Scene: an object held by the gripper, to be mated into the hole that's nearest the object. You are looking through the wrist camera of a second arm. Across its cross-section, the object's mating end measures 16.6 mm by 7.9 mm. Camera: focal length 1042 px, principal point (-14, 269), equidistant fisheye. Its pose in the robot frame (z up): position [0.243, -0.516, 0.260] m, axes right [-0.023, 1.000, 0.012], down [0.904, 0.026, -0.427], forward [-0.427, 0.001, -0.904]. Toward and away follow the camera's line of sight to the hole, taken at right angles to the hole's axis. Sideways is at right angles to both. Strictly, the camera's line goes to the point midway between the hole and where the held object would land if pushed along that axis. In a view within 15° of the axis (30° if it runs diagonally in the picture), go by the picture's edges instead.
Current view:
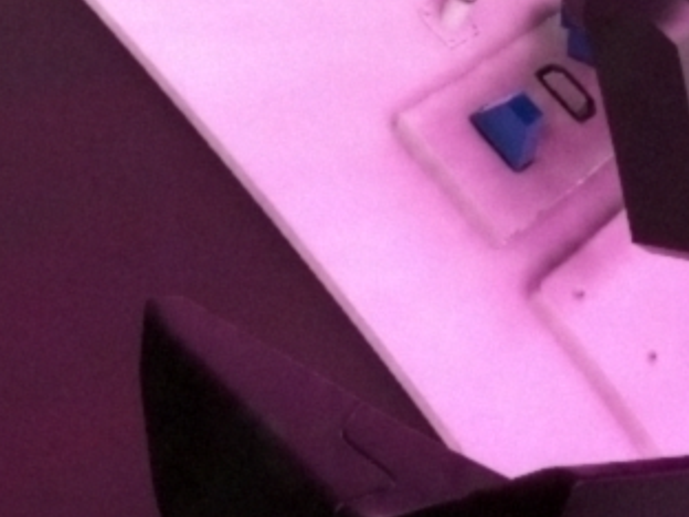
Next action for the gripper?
Tilt the object's rear end 26.5° right and 5.5° closer to the camera, pivoting on its leading end. Twist it 5.0° clockwise, as seen from its rear end. Move the object 0.9 mm farther from the camera. Then slide it straight in.
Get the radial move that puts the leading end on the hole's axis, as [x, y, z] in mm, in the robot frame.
[-0.8, 0.4, 0.0]
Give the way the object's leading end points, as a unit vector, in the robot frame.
[0.38, 0.25, -0.89]
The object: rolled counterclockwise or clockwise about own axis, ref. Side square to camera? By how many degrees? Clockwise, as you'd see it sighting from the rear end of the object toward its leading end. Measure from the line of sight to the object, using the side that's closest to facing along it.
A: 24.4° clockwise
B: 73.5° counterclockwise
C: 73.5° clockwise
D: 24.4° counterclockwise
A
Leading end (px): (593, 60)
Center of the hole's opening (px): (568, 91)
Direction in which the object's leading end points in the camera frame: [0.23, 0.73, 0.64]
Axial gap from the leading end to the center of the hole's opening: 18.7 mm
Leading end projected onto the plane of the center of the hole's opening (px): (568, 93)
